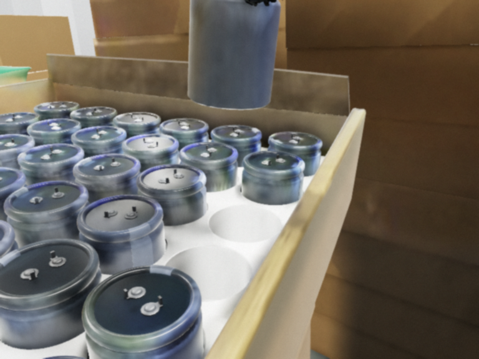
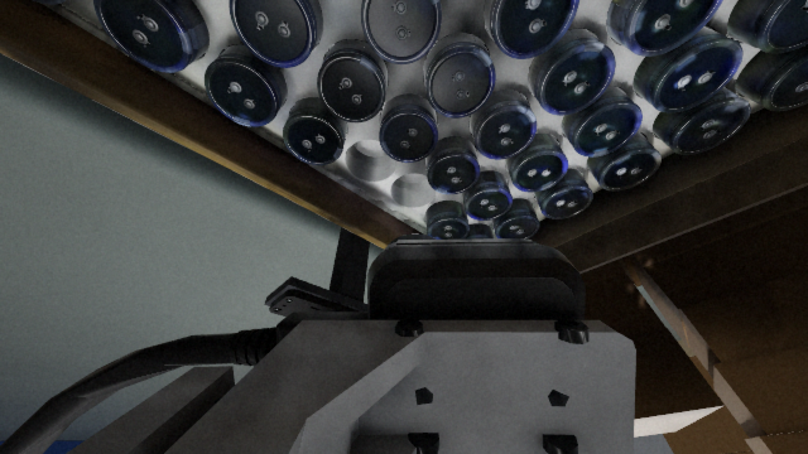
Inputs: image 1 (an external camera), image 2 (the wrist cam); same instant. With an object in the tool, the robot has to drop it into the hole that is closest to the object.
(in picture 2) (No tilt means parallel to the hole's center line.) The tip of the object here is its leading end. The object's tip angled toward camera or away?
toward
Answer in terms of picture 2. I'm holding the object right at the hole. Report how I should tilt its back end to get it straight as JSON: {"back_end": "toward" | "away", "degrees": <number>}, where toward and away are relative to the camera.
{"back_end": "toward", "degrees": 4}
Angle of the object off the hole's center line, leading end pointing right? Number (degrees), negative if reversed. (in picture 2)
+1
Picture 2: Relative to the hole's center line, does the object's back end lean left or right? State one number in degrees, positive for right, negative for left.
-1
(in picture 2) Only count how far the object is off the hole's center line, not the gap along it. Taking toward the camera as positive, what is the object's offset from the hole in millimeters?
10 mm
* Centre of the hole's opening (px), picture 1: (245, 222)
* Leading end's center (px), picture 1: (229, 99)
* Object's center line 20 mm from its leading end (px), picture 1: (232, 55)
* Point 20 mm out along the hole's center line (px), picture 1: (245, 188)
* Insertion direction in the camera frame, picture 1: [-0.02, 0.91, 0.42]
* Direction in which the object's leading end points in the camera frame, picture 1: [-0.08, 0.91, 0.40]
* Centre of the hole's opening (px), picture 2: (413, 191)
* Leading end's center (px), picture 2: (415, 249)
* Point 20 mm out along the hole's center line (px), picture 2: (413, 208)
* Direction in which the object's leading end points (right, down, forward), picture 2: [0.01, -0.80, 0.60]
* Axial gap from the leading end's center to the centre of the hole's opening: 67 mm
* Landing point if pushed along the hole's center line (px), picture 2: (413, 183)
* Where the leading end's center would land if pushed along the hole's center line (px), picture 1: (228, 225)
